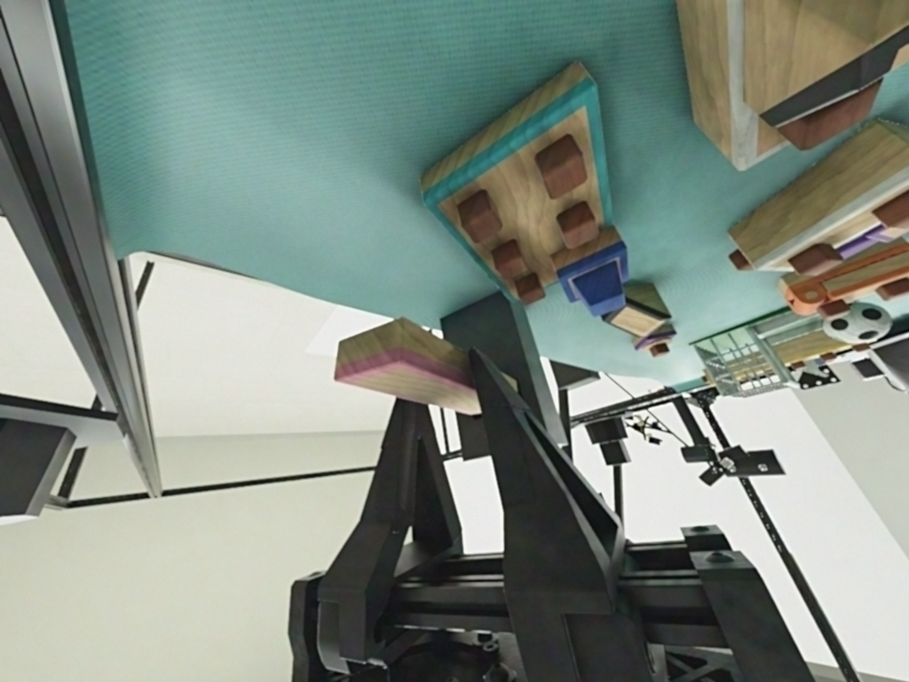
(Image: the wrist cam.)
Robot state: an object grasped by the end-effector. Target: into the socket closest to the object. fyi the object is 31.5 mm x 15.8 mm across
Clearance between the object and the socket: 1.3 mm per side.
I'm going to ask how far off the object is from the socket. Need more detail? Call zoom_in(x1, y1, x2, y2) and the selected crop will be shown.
zoom_in(330, 240, 580, 490)
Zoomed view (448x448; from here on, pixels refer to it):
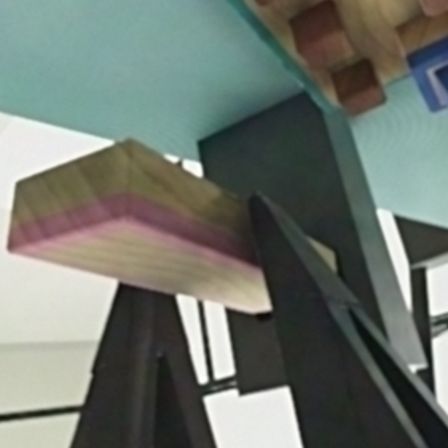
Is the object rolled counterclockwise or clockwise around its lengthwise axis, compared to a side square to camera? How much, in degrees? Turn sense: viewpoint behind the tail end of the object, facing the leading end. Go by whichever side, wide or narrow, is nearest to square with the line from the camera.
Counterclockwise, 27°
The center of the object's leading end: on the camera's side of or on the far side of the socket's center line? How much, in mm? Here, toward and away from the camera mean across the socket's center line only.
Camera's side, 2 mm
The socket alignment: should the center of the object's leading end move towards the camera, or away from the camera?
Away
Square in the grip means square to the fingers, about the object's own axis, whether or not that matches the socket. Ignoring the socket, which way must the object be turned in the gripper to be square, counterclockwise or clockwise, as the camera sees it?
It must be turned counterclockwise in the gripper.
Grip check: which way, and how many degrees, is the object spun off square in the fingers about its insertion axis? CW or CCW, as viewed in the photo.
CW 7°
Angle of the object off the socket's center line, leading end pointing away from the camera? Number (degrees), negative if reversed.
-1
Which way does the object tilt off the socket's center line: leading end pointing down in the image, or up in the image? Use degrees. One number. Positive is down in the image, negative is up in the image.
+1
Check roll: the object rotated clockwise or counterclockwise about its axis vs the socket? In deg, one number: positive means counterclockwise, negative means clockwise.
-7
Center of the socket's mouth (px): (295, 284)
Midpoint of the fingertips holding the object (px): (212, 229)
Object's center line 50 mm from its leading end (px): (205, 249)
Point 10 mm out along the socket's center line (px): (283, 280)
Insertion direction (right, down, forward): [0.52, 0.29, 0.80]
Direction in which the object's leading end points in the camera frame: [0.53, 0.31, 0.79]
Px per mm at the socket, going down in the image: 3.0
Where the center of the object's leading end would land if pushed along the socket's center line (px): (301, 285)
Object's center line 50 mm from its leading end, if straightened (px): (207, 254)
